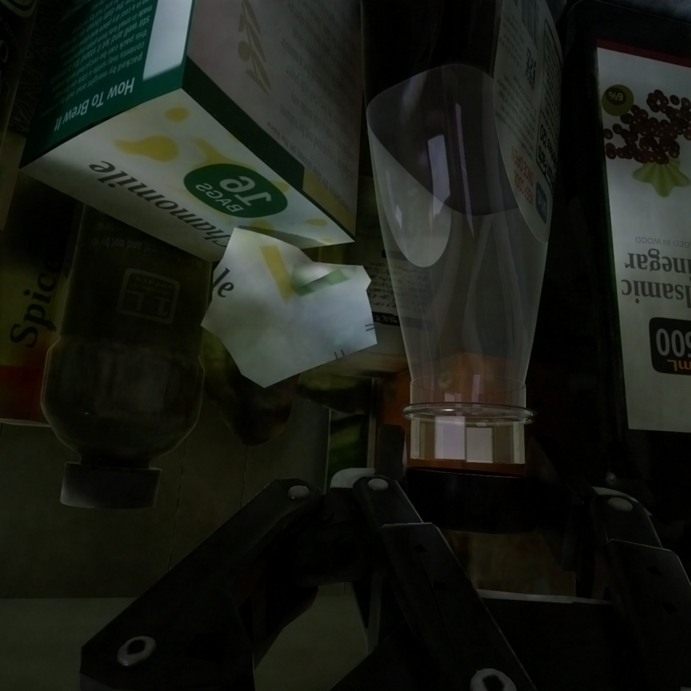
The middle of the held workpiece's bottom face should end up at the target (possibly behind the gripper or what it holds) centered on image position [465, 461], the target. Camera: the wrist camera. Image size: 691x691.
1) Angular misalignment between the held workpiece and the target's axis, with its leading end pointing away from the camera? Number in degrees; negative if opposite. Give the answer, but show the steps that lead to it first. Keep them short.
If it were straight, the held workpiece would be seen about 90° from end-on
It's seen about 93° from end-on
Its back end leans 93 - 90 = 3° farther from the camera, so its leading end points closer to the camera
Answer: -3
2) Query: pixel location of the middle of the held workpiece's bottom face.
(466, 470)
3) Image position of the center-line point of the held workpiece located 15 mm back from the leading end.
(466, 521)
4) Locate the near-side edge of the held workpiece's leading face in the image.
(466, 474)
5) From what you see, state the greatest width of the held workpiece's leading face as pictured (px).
130 px
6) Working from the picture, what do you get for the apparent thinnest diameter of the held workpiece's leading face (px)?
6 px
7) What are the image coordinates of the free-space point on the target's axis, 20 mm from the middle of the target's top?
(465, 531)
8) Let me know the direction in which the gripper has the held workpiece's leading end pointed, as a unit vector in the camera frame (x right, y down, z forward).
[0.06, -0.98, 0.18]
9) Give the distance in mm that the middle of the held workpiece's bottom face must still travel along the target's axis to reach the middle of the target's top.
2.6 mm
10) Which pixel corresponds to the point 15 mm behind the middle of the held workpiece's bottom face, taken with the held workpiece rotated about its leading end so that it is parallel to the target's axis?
(466, 522)
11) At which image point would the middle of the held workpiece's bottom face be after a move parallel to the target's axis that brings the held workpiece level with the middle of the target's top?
(466, 461)
